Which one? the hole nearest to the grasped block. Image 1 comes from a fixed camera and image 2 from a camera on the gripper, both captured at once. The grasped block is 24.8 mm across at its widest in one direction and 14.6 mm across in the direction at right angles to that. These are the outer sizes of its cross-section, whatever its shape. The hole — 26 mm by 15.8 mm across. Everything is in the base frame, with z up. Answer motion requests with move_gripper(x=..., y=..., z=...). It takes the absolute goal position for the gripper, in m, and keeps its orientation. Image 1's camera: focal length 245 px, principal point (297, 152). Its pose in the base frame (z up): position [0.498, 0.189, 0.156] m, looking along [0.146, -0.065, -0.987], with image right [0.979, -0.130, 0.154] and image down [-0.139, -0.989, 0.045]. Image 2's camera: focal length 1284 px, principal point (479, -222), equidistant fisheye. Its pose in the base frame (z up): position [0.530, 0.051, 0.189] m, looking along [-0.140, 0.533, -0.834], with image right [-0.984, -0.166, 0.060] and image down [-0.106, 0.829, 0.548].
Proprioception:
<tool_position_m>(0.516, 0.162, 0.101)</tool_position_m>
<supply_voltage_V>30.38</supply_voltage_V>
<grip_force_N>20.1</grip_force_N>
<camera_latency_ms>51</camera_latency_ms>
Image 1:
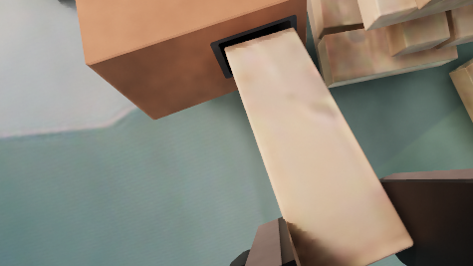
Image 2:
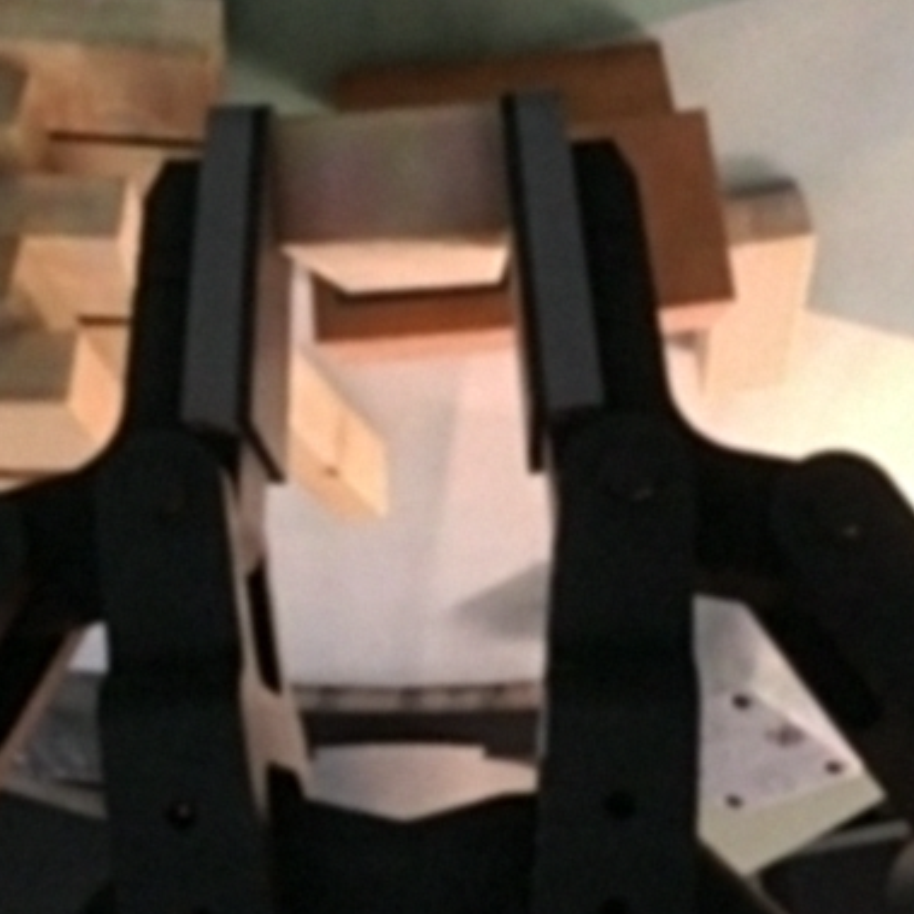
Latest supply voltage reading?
30.38 V

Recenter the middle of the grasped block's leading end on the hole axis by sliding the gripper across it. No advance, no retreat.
move_gripper(x=0.515, y=0.162, z=0.101)

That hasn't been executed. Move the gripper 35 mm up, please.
move_gripper(x=0.516, y=0.162, z=0.136)
